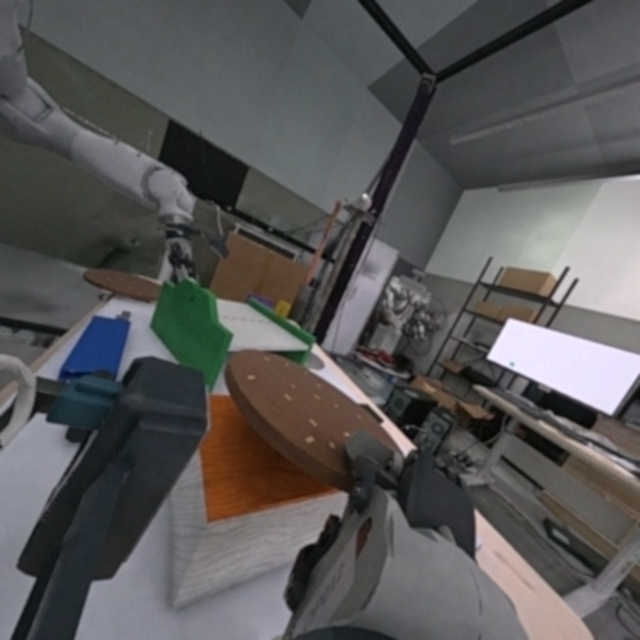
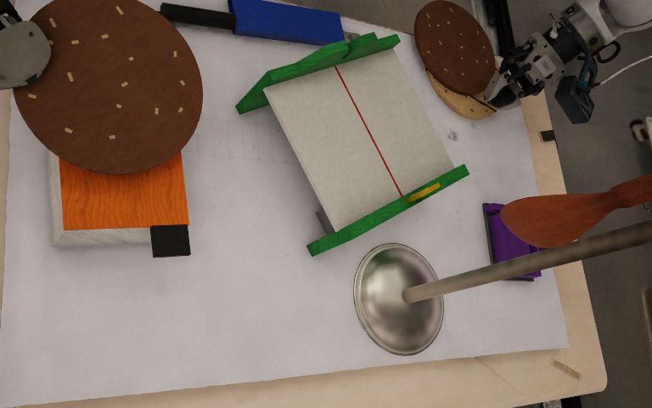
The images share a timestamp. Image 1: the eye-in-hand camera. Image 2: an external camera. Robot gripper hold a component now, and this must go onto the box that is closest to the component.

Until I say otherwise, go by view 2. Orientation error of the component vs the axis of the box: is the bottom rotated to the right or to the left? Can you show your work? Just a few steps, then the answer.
Bottom at (113, 84)
10 mm back along its center line: (116, 82)
If it were straight, that would be at (115, 80)
The difference has a component of 1.4 px to the right
At about 1.18 px/mm, that's 1.4 / 1.18 = 1.2 mm
Its back end leans asin(1.2 / 10) = 7° that way, so its bottom points to the left
Answer: left
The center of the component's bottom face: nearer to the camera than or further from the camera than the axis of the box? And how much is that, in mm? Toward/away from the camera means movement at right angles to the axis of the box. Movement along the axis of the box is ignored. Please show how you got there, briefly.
View 2: bottom at (113, 84), box at (120, 124)
View 1: bottom at (315, 411), box at (312, 434)
Let g be the gap along the axis, d the offset away from view 2's camera, and s the offset to the right in view 2
s ≈ -22.3 mm
In view 2 it looks 28.5 mm out along the axis: 0.45 g + 0.89 d + 0.04 s = 28.5
In view 1 it looks 17.3 mm out along the axis: 0.84 g - 0.17 d + 0.52 s = 17.3
Solving: g = 37.3 mm, d = 14.2 mm
Answer: further, 14.2 mm
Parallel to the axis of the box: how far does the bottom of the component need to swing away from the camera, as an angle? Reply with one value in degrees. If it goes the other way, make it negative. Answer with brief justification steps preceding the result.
Bottom at (113, 84)
10 mm back along its center line: (116, 82)
If it were straight, that would be at (115, 80)
The difference has a component of 1.5 px nearer to the camera
At about 0.94 px/mm, that's 1.5 / 0.94 = 1.6 mm
Its back end leans asin(1.6 / 10) = 9° that way, so its bottom points further from the camera
Answer: -9
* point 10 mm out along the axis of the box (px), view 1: (316, 426)
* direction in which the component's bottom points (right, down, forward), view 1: [-0.53, 0.85, 0.02]
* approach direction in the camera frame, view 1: [-0.40, 0.90, 0.17]
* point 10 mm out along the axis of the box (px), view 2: (123, 119)
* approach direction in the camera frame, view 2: [-0.51, 0.28, 0.81]
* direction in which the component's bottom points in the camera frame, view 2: [-0.56, 0.09, 0.83]
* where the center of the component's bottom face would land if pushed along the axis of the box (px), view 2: (105, 101)
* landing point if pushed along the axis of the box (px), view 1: (299, 446)
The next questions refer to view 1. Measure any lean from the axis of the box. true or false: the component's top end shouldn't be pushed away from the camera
true
